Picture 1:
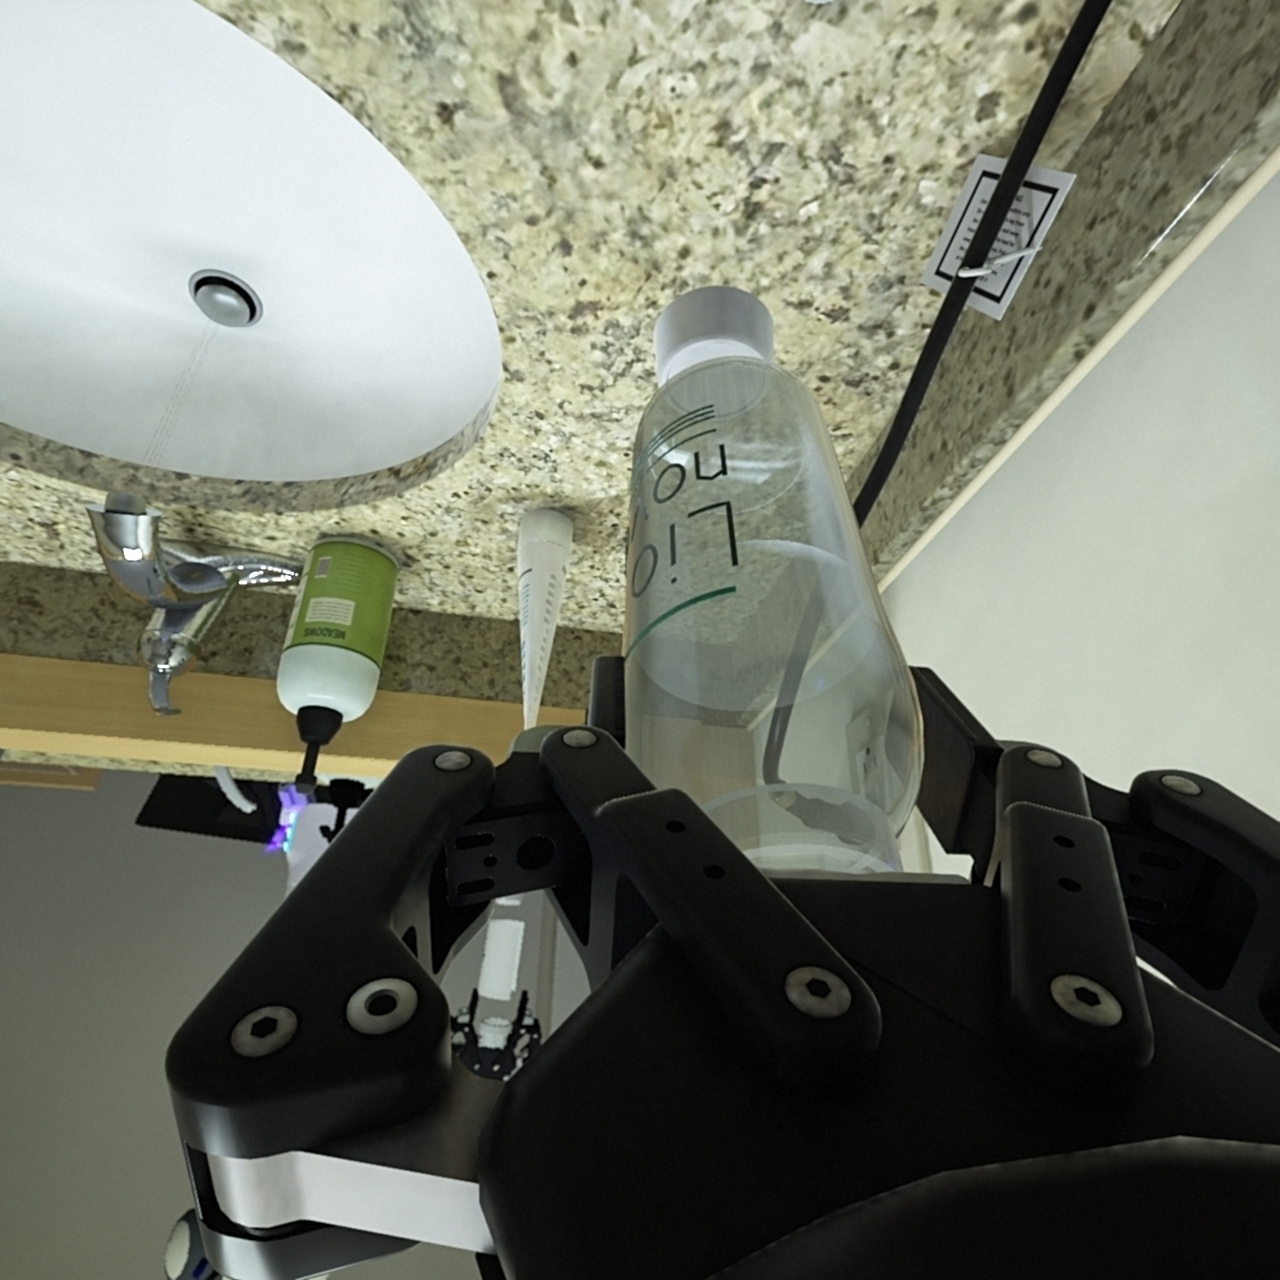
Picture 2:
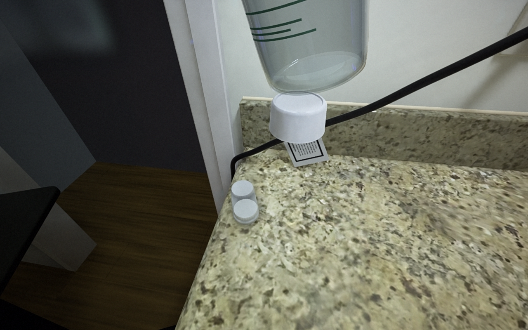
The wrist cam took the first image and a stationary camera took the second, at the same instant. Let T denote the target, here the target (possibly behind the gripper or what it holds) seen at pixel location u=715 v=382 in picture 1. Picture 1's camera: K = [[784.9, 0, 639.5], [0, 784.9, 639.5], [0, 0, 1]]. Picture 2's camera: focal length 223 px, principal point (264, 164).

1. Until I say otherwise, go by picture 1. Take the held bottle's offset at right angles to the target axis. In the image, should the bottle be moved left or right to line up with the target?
Left
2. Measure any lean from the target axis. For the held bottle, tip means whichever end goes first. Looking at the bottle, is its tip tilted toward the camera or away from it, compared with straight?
away
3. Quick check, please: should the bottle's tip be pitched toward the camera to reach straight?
Yes
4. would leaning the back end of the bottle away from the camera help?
yes
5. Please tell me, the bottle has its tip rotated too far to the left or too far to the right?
Too far to the left.
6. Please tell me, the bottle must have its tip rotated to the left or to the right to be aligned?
To the right.
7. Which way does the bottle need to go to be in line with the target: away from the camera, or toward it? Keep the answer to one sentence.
It needs to go toward the camera.
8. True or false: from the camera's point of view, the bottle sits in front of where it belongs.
False
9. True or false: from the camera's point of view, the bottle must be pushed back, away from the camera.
False
